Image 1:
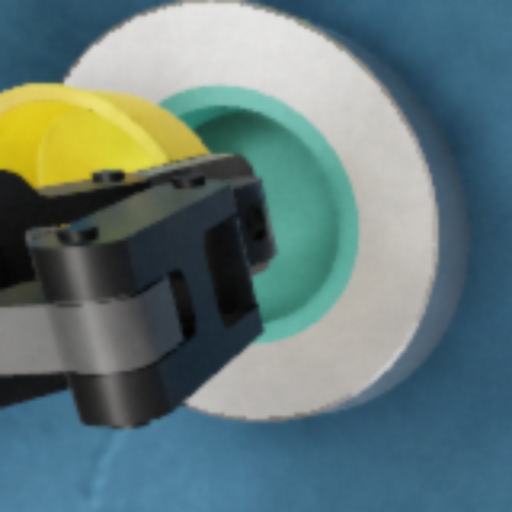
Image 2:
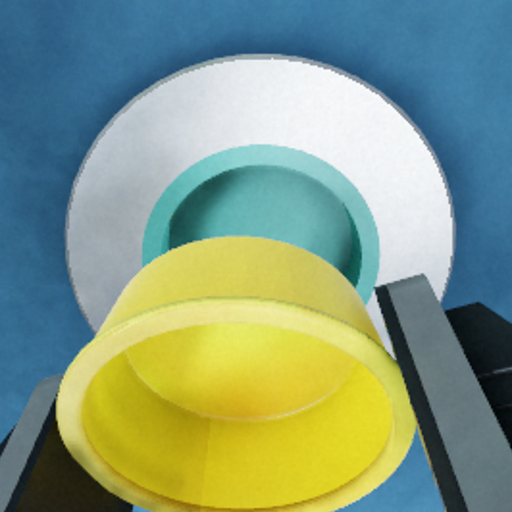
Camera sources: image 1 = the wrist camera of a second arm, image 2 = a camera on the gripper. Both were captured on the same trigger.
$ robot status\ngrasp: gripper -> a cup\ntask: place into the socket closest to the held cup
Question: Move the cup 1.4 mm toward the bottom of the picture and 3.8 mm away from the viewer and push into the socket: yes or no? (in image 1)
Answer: No. That move goes the wrong way. Tilt the cup's tail end 12° toward the top of the picture and 5° toward the viewer, pivoting on its leading end. Shift the cup 1.4 mm toward the bottom of the picture and 3.8 mm toward the viewer. Then guide it straight in.
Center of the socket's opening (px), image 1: (235, 217)
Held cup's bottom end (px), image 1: (136, 201)
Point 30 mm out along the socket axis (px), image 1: (161, 210)
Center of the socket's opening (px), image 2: (261, 265)
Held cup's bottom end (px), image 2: (241, 339)
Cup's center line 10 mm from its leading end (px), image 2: (239, 387)
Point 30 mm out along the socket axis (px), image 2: (265, 333)
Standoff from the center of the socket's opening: 32.1 mm
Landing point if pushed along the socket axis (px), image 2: (243, 264)
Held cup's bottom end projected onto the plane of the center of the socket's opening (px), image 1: (217, 209)
